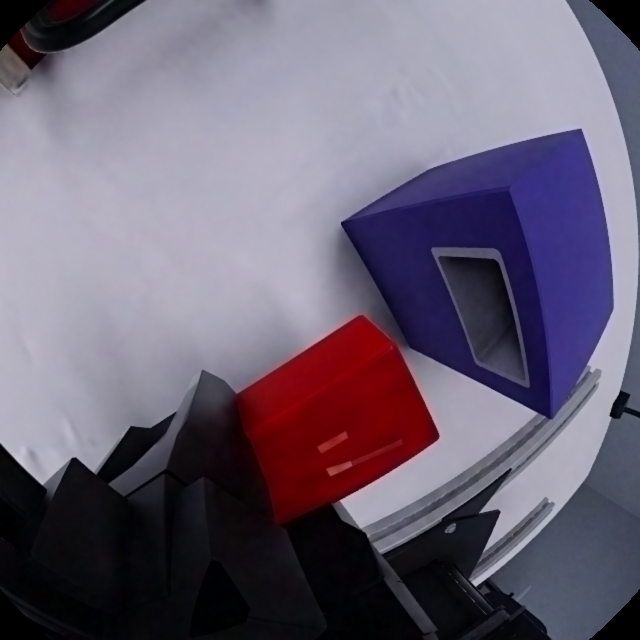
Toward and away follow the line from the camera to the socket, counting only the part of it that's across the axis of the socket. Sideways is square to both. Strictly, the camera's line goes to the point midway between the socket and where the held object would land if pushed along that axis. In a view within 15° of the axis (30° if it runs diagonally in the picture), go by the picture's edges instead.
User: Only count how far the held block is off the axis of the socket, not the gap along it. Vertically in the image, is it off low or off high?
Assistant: High
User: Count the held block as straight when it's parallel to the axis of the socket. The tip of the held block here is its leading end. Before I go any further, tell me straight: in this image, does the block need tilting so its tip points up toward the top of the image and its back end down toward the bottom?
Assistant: Yes
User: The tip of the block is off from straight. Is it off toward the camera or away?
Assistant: toward
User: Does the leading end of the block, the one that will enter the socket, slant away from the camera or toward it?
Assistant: toward
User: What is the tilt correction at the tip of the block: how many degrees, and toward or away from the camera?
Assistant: 4.9° away from the camera
